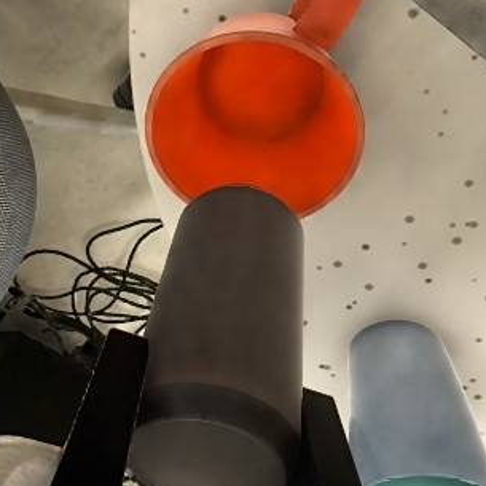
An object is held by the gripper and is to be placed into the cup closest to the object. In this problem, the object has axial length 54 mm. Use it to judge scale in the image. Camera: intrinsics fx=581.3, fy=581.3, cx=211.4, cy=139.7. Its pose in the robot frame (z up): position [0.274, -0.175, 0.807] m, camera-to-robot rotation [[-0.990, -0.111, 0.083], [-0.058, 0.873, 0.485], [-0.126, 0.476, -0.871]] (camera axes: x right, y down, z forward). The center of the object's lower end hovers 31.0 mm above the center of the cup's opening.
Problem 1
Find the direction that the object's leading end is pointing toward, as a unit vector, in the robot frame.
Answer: [-0.02, -0.04, -1.00]

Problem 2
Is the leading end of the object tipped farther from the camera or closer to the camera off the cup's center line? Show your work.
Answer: If it were straight, the object would be seen about 37° from end-on
It's seen about 40° from end-on
Its rear end leans 40 - 37 = 3° farther from the camera, so its leading end points closer to the camera
Answer: closer

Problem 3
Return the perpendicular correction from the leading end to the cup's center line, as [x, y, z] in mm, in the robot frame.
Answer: [0.3, -5.7, 0.0]

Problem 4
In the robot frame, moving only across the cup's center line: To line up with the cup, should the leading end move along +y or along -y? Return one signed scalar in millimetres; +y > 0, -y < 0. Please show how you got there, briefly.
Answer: Move right ≈ -0.4 mm, along [-1.00, 0.03, 0.00]
Move farther from the camera ≈ -5.7 mm, along [0.03, 1.00, 0.00]
y: -0.4 × 0.03 + -5.7 × 1.0 = -5.7 mm
Answer: -5.7

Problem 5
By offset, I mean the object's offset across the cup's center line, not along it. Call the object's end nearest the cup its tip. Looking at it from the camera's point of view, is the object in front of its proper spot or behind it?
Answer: behind

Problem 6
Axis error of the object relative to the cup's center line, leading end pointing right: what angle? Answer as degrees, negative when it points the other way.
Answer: 1

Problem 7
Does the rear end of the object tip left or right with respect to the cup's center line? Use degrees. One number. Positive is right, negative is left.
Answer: -1

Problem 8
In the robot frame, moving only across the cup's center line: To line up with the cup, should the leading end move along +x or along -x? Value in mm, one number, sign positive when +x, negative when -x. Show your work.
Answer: Move right ≈ -0.4 mm, along [-1.00, 0.03, 0.00]
Move farther from the camera ≈ -5.7 mm, along [0.03, 1.00, 0.00]
x: -0.4 × -1.0 + -5.7 × 0.03 = 0.2 mm
Answer: 0.2
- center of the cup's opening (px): [251, 138]
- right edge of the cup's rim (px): [354, 152]
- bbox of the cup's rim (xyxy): [152, 42, 355, 221]
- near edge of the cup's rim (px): [265, 41]
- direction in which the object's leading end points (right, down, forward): [0.14, -0.51, 0.85]
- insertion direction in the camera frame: [0.13, -0.48, 0.87]
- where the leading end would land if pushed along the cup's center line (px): [251, 157]
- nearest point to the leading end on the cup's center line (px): [242, 206]
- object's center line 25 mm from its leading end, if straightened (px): [230, 309]
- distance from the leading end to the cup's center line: 5.7 mm
